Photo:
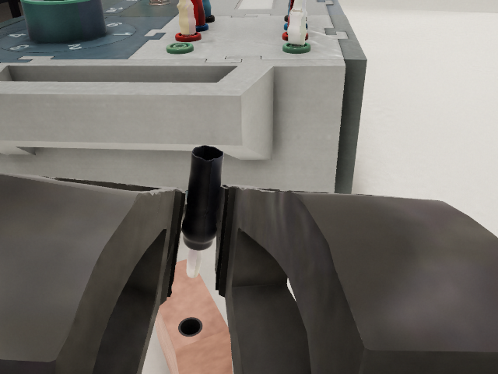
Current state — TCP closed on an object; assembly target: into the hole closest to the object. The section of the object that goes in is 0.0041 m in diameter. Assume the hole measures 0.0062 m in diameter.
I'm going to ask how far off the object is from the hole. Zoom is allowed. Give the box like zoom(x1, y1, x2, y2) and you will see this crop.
zoom(90, 134, 330, 374)
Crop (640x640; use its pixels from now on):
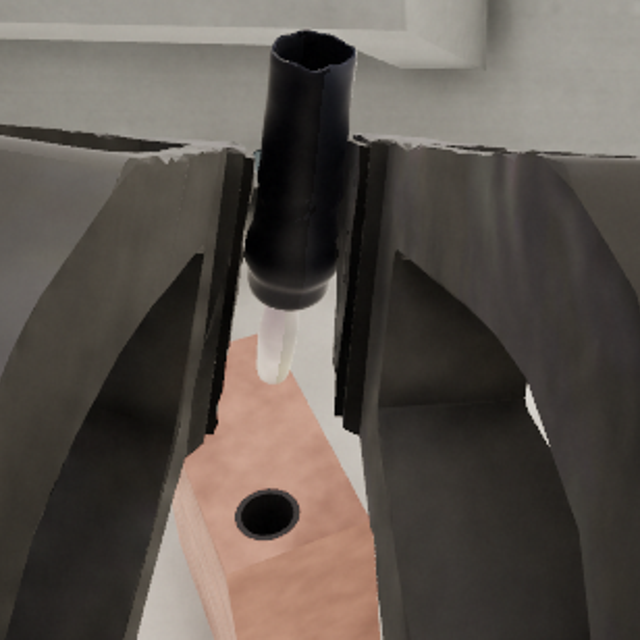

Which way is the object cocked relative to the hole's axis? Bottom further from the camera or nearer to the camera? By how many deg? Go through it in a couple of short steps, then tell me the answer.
Bottom at [272, 375]
30 mm back along its center line: [294, 167]
If it were straight, that would be at [243, 137]
The difference has a component of 29.4 px nearer to the camera
At about 5.69 px/mm, that's 29.4 / 5.69 = 5.2 mm
Its rear end leans asin(5.2 / 30) = 10° that way, so its bottom points further from the camera
Answer: further, 10°

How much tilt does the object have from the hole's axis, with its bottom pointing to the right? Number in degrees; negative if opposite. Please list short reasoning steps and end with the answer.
Bottom at [272, 375]
30 mm back along its center line: [294, 167]
If it were straight, that would be at [243, 137]
The difference has a component of 44.9 px to the right
At about 10.87 px/mm, that's 44.9 / 10.87 = 4.1 mm
Its rear end leans asin(4.1 / 30) = 8° that way, so its bottom points to the left
Answer: -8
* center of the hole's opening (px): [267, 514]
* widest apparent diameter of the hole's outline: 53 px
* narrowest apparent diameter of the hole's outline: 41 px
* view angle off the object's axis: 39°
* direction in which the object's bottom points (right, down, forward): [-0.15, 0.76, 0.64]
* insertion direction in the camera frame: [0.02, 0.85, 0.53]
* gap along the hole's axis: 21.3 mm
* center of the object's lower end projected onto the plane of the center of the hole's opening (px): [289, 511]
